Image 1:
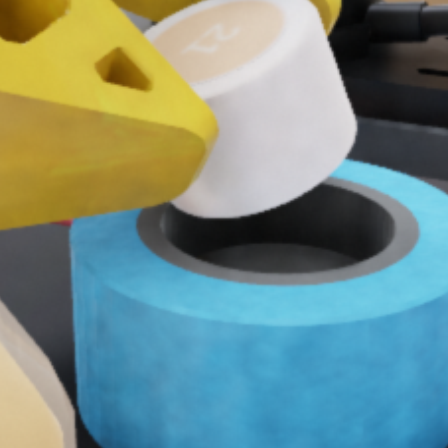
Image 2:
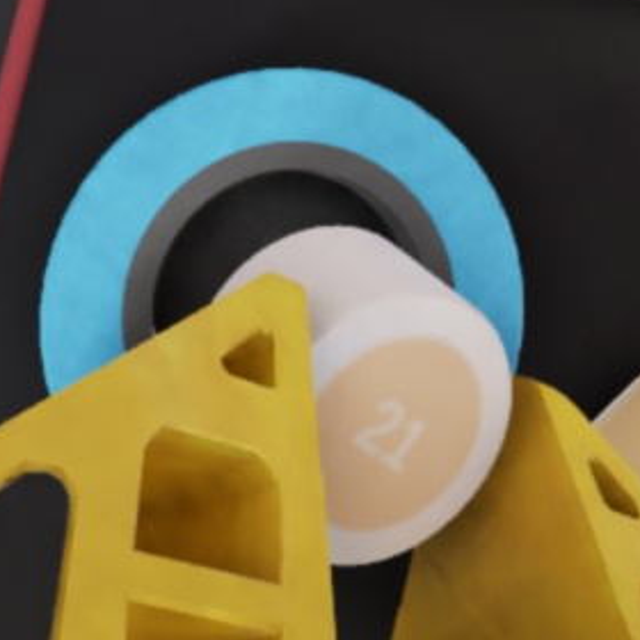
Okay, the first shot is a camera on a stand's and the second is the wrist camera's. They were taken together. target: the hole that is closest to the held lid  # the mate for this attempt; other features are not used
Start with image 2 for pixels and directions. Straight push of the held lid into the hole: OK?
Not yet. Tilt the held lid's back end 16° to the left and 18° toward the top of the picture, pivoting on its leading end. Move the held lid 2.9 mm toward the top of the picture. Then guide it straight in.
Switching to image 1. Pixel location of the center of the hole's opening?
[279, 221]
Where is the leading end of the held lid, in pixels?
[259, 153]
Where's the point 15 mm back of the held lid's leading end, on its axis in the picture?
[222, 64]
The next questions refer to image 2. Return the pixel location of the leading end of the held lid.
[314, 346]
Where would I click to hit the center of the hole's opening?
[294, 309]
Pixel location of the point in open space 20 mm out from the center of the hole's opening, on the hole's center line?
[319, 330]
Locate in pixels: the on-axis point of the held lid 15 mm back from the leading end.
[375, 414]
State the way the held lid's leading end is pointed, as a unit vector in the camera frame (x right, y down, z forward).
[-0.47, -0.20, 0.86]
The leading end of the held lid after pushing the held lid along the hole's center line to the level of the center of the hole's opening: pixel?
[301, 333]
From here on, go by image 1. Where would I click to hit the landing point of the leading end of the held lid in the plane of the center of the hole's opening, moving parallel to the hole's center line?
[258, 222]
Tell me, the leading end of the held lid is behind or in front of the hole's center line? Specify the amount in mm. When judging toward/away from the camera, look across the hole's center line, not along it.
in front, 0.5 mm
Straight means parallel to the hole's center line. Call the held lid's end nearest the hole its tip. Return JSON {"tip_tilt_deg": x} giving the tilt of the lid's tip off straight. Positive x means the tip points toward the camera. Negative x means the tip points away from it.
{"tip_tilt_deg": -15}
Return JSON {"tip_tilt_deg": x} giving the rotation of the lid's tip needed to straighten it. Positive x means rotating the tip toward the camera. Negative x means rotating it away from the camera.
{"tip_tilt_deg": 15}
